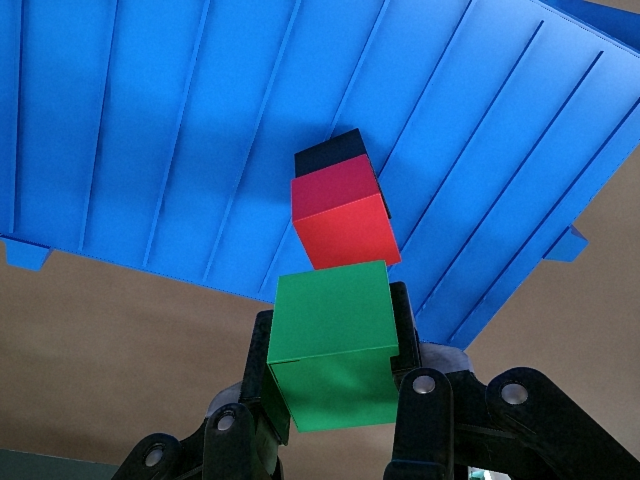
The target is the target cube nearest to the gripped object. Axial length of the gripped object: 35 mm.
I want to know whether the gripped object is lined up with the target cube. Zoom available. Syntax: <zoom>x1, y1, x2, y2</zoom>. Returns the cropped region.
<zoom>160, 110, 520, 470</zoom>
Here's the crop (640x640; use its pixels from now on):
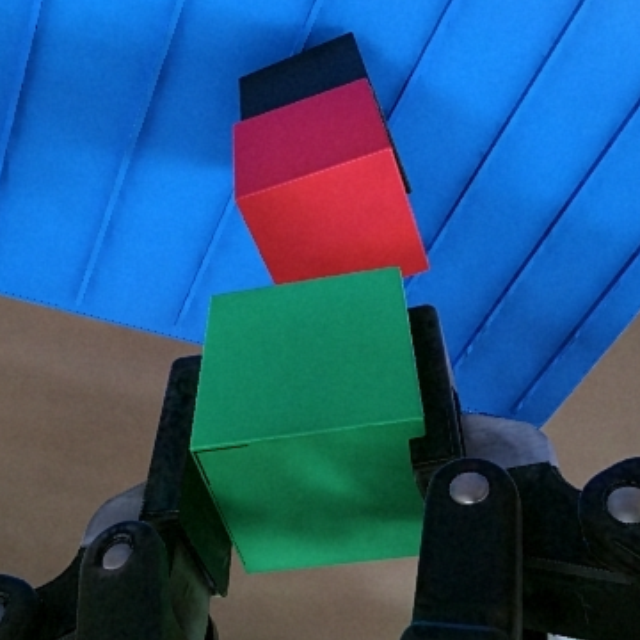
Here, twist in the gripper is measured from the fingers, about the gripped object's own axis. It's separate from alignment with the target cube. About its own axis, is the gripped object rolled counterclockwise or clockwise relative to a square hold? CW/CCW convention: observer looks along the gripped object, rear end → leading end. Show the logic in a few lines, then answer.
Across its leading end, its midline runs from (234, 359) to (411, 334)
Square in the fingers, that would run from (237, 367) to (409, 326)
So it's rolled about 7° clockwise
=> clockwise
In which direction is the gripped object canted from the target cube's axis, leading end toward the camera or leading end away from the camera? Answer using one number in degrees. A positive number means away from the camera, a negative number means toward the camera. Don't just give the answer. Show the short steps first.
If it were straight, the gripped object would be seen about 44° from end-on
It's seen about 45° from end-on
Its rear end leans 45 - 44 = 1° away from the camera, so its leading end points toward the camera
=> -1
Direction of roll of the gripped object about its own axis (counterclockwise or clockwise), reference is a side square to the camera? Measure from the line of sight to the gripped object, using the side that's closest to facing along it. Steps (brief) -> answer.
Across its leading end, its midline runs from (234, 359) to (411, 334)
Square to the camera, that would run from (231, 349) to (412, 345)
So it's rolled about 10° counterclockwise
=> counterclockwise
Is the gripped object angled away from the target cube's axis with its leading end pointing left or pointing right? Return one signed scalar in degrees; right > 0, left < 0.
5
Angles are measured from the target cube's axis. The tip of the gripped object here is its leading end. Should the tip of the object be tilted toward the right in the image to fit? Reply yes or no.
no
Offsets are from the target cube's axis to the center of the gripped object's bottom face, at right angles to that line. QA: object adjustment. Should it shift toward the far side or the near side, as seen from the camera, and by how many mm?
Near side, 3.2 mm
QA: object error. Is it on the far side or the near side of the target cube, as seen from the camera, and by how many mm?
Far side, 3.2 mm
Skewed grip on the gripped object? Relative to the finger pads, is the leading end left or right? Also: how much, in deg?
0 degrees
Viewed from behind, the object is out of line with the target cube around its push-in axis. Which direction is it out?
Clockwise
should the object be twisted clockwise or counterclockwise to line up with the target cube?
counterclockwise
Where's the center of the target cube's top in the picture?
(336, 236)
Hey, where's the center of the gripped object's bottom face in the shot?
(321, 347)
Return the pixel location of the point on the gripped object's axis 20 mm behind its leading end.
(323, 429)
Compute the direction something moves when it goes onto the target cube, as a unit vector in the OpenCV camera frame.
[-0.07, -0.57, 0.82]
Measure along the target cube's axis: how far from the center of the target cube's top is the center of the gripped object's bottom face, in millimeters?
30.7 mm
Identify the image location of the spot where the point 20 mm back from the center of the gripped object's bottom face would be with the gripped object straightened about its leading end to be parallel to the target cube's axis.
(333, 426)
